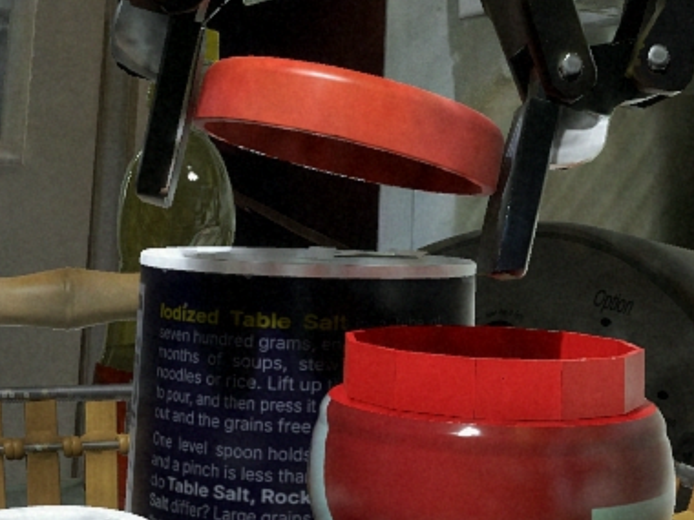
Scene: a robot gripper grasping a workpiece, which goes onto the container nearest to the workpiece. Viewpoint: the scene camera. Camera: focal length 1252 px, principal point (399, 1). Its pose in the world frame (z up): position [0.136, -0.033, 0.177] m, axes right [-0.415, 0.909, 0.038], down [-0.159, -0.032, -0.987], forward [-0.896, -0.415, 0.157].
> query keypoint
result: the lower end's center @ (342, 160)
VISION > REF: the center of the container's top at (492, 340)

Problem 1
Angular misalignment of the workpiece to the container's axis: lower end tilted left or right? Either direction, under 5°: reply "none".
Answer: Left
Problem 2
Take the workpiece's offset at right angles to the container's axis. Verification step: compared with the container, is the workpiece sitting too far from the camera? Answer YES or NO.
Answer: YES
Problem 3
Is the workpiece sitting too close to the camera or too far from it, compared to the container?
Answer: Too far
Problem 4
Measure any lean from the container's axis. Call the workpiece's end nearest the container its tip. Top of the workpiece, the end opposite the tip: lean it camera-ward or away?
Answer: Camera-ward
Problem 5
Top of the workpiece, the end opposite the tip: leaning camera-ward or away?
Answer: Away
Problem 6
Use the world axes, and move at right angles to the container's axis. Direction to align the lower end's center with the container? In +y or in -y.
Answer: +y
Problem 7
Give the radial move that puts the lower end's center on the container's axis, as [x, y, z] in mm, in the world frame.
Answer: [-2.6, 33.4, 0.0]
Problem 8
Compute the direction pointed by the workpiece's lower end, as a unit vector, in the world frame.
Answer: [0.16, -0.13, -0.98]
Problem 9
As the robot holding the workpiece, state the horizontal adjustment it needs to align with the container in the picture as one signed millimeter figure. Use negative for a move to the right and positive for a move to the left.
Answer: -31.6 mm
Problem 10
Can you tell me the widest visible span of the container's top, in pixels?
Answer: 296 px
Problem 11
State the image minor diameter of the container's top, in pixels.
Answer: 32 px
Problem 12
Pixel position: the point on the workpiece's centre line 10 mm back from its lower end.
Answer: (353, 114)
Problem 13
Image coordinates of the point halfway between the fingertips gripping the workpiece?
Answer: (317, 276)
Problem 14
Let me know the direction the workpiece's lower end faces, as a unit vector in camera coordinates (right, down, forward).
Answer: [-0.22, 0.94, -0.24]
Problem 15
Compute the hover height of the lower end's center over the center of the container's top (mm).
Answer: 34.3 mm
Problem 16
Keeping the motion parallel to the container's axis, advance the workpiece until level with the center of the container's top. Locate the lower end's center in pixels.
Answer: (335, 328)
